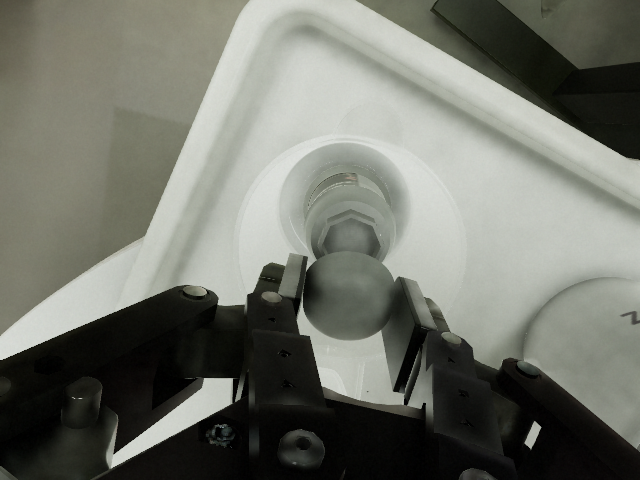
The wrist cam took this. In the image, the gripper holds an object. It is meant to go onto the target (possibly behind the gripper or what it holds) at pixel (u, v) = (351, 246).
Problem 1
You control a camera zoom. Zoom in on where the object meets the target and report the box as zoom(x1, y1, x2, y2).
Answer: zoom(250, 150, 450, 350)
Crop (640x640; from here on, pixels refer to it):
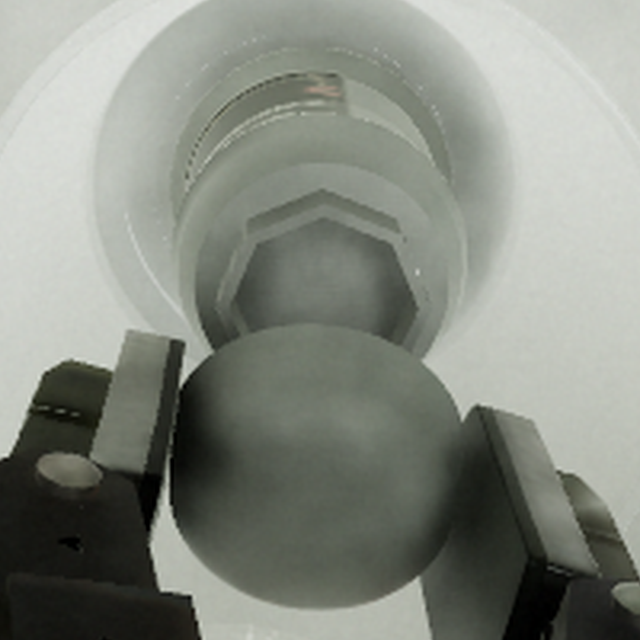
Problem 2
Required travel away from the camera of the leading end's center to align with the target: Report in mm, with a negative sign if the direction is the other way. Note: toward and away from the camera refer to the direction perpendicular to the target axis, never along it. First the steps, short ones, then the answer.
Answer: Leading end at (315, 444), target at (323, 309)
Gap along the axis ≈ 21.7 mm
Pushed straight on, it lands at (310, 376)
Its miss has a component of 65.5 px away from the camera
Scale that way ≈ 8.09 px/mm
Offset = 65.5 / 8.09 = 8.1 mm
Answer: -8.1
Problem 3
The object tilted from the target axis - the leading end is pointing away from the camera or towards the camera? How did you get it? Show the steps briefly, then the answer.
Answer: If it were straight, the object would be seen about 22° from end-on
It's seen about 40° from end-on
Its tail end leans 40 - 22 = 18° away from the camera, so its leading end points towards the camera
Answer: towards
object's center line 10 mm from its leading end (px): (310, 509)
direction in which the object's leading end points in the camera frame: [0.10, -0.57, 0.82]
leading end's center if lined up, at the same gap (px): (329, 369)
